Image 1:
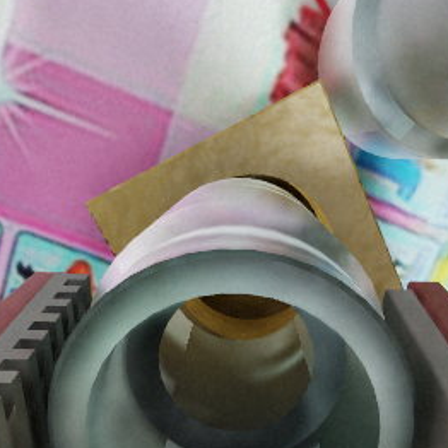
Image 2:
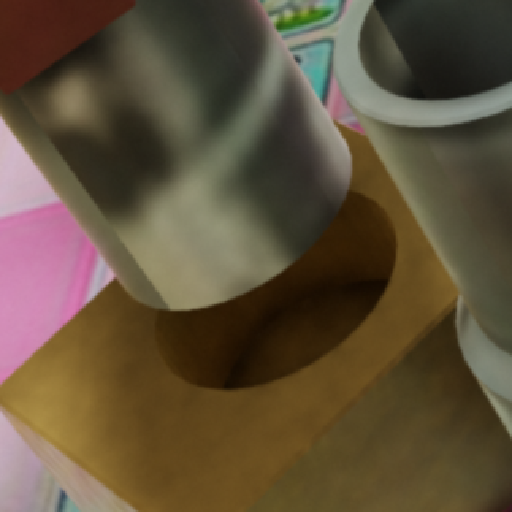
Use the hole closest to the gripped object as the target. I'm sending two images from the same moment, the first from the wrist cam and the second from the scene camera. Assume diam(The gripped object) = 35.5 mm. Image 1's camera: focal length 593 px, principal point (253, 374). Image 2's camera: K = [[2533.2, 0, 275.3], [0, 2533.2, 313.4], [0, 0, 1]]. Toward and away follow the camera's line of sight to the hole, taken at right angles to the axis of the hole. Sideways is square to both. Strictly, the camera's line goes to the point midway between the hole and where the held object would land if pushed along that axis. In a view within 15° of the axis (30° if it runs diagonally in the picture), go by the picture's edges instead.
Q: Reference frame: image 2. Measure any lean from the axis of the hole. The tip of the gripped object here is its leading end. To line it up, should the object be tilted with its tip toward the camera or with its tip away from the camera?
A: Tilt it 2° with its tip away from the camera.

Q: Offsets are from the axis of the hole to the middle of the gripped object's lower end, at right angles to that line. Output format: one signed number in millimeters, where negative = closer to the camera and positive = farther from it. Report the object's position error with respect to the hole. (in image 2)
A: 3.3

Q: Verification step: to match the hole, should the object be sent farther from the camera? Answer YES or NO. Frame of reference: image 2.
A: NO
